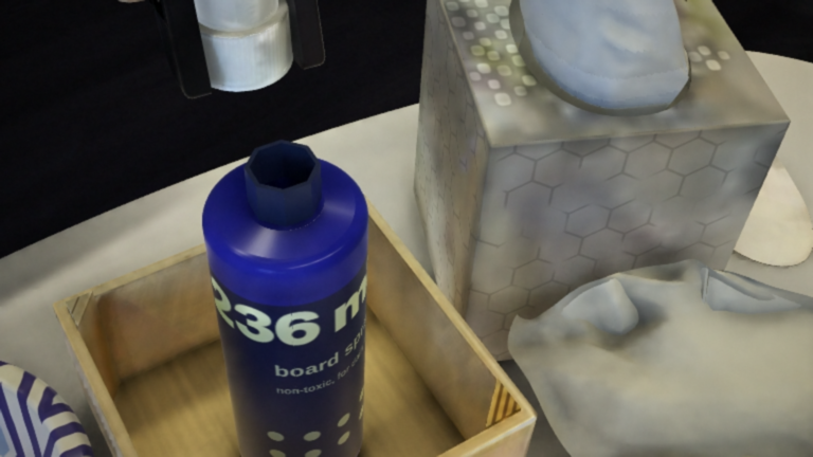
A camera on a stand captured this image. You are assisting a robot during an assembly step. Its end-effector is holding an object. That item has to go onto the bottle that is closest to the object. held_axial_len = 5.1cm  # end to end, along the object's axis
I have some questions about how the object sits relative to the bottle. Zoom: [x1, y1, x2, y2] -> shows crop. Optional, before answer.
[60, 0, 330, 270]
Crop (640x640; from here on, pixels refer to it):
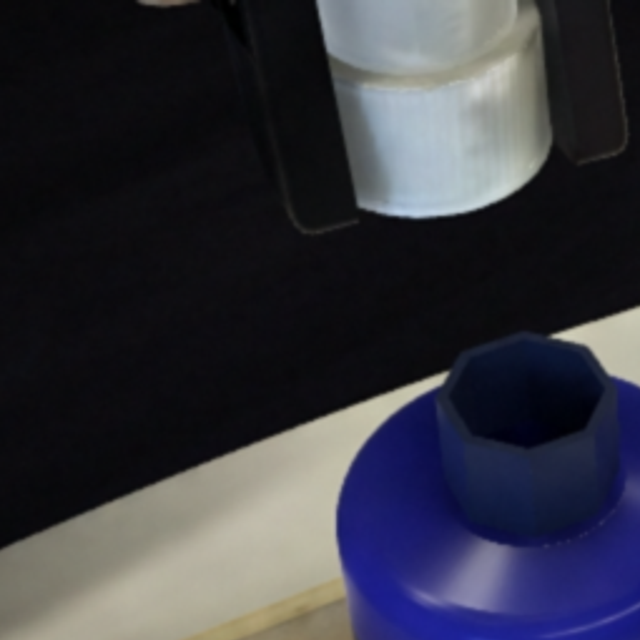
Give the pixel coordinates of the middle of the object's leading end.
(430, 139)
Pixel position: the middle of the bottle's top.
(527, 392)
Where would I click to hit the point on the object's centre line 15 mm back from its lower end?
(416, 29)
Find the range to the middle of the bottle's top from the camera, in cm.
28.8 cm
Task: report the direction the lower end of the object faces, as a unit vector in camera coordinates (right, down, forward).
[-0.02, 0.67, 0.74]
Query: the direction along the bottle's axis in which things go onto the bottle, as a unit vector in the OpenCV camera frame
[-0.05, 0.67, 0.74]
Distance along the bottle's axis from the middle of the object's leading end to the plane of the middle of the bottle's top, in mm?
33.4 mm
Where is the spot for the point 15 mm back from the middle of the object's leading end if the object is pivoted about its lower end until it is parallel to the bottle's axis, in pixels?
(419, 30)
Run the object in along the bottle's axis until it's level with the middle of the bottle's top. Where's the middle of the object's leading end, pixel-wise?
(451, 353)
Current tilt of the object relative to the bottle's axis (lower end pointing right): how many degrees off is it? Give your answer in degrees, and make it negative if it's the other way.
1
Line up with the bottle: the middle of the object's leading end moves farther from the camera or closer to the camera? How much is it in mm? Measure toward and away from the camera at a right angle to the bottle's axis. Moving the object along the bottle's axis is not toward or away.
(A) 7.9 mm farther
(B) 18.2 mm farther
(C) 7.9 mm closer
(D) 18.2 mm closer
C
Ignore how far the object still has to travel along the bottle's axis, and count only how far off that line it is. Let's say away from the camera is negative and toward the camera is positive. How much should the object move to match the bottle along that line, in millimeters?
+7.9 mm
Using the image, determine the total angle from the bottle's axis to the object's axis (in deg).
1 degree
